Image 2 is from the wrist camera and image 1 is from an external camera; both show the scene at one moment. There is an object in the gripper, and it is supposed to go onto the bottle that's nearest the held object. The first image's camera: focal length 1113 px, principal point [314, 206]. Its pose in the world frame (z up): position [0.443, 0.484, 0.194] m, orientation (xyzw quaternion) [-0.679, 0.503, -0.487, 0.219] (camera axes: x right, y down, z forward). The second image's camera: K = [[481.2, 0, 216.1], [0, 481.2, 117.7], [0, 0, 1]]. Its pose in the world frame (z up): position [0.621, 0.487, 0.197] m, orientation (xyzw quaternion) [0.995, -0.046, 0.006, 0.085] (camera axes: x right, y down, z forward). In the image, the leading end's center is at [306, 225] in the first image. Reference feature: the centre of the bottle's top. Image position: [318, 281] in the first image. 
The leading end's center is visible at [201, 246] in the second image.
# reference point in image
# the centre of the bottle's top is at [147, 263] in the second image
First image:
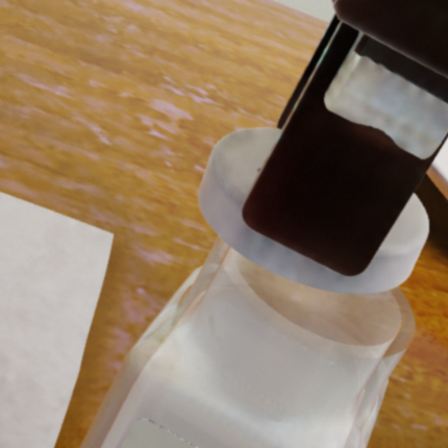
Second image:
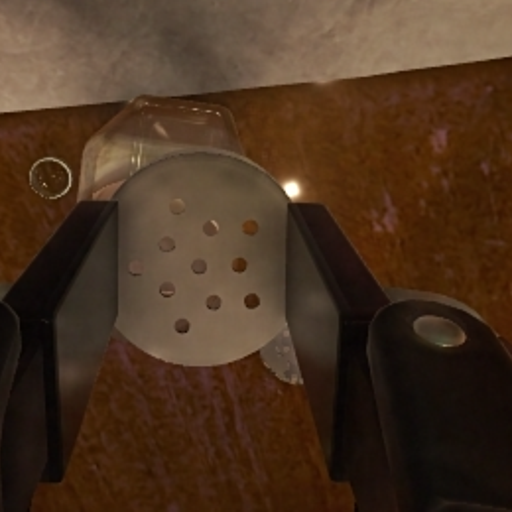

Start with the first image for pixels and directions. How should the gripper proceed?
Swing the object's tail end 6.6° to the right, pivoting on its leading end. Move the object 0.66 cm to the right and 1.03 cm nearer to the camera. Then slide it straight on.
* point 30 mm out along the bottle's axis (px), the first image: [402, 137]
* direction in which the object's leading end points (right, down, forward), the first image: [-0.33, 0.83, 0.44]
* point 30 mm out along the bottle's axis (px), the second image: [123, 358]
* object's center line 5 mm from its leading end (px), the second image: [200, 255]
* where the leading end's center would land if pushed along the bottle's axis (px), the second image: [201, 240]
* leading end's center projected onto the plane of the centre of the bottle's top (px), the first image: [299, 238]
